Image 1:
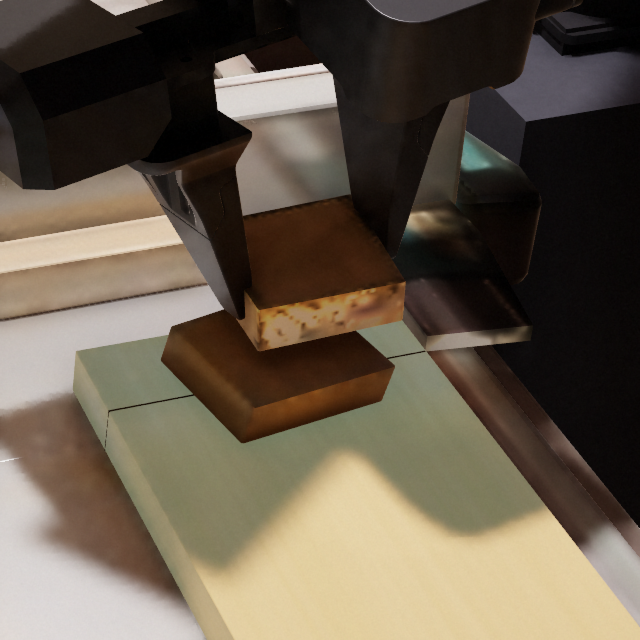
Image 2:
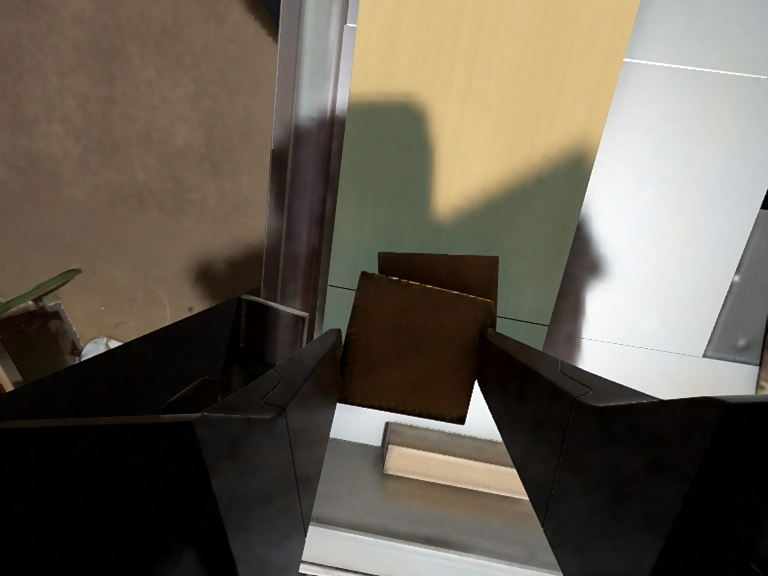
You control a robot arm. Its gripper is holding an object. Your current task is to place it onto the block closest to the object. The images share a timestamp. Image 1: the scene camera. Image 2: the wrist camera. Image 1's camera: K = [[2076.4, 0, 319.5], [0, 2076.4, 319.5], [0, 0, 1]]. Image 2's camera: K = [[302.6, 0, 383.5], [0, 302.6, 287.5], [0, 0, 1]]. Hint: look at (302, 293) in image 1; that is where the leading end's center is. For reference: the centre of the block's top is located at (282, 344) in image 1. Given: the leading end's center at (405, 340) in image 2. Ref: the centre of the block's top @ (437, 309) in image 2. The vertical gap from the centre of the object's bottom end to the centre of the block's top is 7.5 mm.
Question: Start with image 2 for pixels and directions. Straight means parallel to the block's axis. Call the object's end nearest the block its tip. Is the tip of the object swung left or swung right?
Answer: It's swung left.

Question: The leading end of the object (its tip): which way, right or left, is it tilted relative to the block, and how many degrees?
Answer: Left, 4°

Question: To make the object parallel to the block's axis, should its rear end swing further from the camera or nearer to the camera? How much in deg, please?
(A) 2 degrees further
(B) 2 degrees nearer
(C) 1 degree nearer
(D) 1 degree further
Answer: B

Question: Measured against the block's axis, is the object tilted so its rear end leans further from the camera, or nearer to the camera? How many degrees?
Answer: Further, 2 degrees

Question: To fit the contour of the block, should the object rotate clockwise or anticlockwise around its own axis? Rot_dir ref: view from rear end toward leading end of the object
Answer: Anticlockwise

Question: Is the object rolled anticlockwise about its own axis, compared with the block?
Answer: No

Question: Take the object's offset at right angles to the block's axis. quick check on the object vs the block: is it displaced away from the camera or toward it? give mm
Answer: away from the camera, 7.5 mm

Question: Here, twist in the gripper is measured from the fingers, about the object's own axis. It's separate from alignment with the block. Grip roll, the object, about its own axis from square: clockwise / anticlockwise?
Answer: Clockwise
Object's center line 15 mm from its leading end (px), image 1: (303, 250)
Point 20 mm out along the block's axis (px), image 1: (287, 286)
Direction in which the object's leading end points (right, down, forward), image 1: [-0.01, 0.80, 0.60]
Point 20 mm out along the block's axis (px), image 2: (444, 326)
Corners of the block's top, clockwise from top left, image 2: (376, 252), (500, 248), (496, 365), (381, 365)
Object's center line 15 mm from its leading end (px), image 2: (409, 357)
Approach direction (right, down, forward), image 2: [0.07, -0.20, 0.98]
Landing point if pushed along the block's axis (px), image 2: (405, 333)
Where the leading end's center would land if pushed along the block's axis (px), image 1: (300, 314)

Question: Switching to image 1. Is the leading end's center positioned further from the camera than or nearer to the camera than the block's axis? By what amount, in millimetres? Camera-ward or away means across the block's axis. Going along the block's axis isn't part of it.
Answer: Further, 15.4 mm

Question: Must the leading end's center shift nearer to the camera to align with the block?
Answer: Yes
